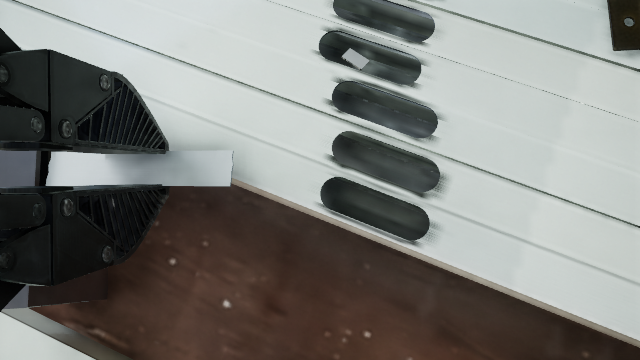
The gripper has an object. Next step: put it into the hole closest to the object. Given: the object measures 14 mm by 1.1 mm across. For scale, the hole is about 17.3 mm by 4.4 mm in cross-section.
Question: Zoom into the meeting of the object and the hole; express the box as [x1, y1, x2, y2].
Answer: [30, 100, 190, 260]
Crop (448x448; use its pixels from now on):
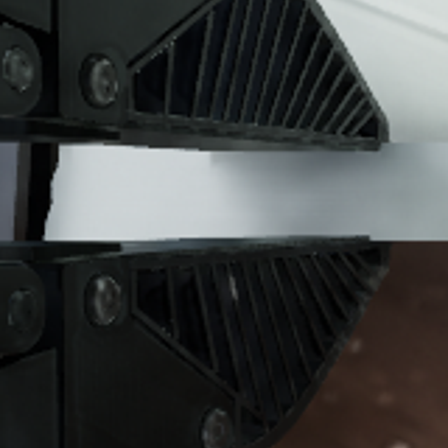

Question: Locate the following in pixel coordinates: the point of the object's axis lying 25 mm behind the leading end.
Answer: (217, 192)

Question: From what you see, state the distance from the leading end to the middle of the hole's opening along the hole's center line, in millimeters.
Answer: 2.0 mm

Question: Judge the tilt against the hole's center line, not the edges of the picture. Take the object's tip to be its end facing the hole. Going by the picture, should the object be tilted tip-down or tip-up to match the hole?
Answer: tip-down

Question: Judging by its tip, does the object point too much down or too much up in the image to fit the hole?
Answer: up

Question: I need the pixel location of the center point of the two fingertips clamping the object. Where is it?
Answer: (306, 194)

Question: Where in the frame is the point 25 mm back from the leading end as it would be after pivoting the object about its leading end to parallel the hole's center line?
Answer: (219, 179)

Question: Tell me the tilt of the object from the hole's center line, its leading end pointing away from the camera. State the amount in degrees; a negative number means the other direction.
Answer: 2

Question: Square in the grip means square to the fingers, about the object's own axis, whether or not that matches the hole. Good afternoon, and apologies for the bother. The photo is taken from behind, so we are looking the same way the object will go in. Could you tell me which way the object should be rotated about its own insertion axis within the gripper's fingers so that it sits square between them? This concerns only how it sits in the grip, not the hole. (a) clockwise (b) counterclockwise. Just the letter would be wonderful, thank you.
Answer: b

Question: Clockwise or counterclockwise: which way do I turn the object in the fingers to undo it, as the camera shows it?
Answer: counterclockwise

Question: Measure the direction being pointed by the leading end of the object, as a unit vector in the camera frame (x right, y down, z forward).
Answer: [-0.99, 0.00, 0.12]

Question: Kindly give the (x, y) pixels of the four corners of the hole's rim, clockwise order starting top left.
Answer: (31, 130), (52, 137), (46, 255), (25, 250)

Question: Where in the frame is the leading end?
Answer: (52, 193)

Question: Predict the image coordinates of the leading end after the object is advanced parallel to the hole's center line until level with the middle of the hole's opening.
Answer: (39, 194)

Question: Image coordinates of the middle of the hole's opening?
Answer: (38, 192)

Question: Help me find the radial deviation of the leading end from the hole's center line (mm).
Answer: 0.3 mm
